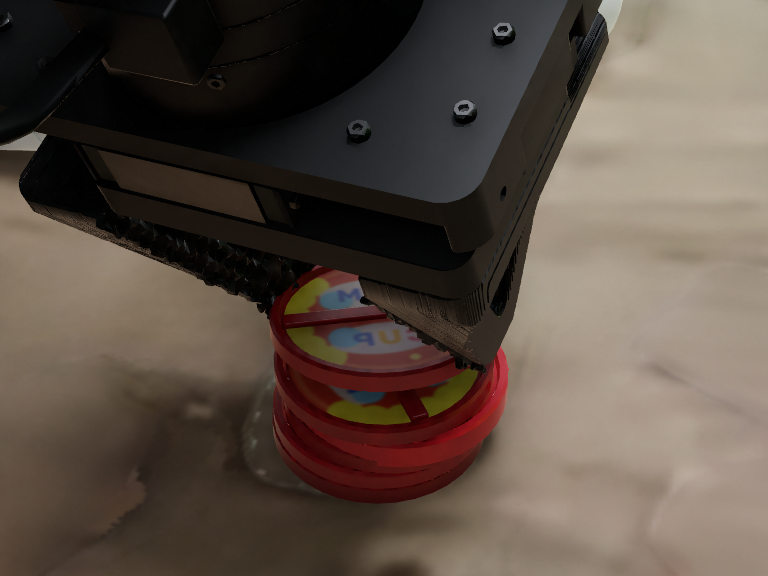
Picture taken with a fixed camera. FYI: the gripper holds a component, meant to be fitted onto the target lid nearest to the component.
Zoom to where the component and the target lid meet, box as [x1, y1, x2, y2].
[240, 130, 680, 570]
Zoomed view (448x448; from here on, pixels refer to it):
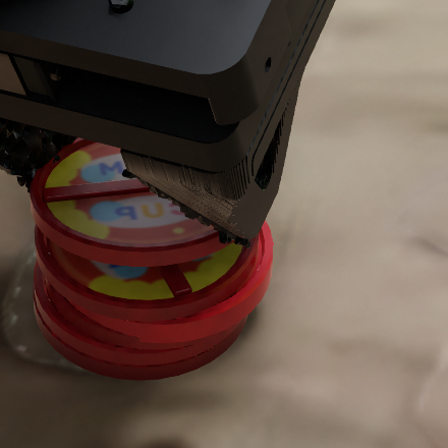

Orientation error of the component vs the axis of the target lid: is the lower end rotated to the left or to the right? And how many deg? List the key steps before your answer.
Lower end at (144, 198)
10 mm back along its center line: (144, 160)
If it were straight, that would be at (144, 163)
The difference has a component of 0.3 px to the left
At about 4.66 px/mm, that's 0.3 / 4.66 = 0.1 mm
Its top leans asin(0.1 / 10) = 1° that way, so its lower end points to the right
=> Right, 1 deg

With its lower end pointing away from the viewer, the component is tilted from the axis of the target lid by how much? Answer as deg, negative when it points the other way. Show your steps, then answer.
Lower end at (144, 198)
10 mm back along its center line: (144, 160)
If it were straight, that would be at (144, 163)
The difference has a component of 3.9 px away from the viewer
At about 2.98 px/mm, that's 3.9 / 2.98 = 1.3 mm
Its top leans asin(1.3 / 10) = 7° that way, so its lower end points toward the viewer
=> -7

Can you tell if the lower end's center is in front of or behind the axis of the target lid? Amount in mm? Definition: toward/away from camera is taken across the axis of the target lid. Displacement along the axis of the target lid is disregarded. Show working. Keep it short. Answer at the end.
Lower end at (144, 198), target lid at (146, 225)
Gap along the axis ≈ 7.8 mm
Pushed straight on, it lands at (145, 225)
Its miss has a component of 0.9 px away from the viewer
Scale that way ≈ 3.03 px/mm
Offset = 0.9 / 3.03 = 0.3 mm
=> Behind, 0.3 mm
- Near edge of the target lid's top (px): (147, 307)
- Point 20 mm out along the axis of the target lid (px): (145, 156)
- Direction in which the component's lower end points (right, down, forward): [0.02, 0.85, 0.53]
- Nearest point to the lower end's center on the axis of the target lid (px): (146, 199)
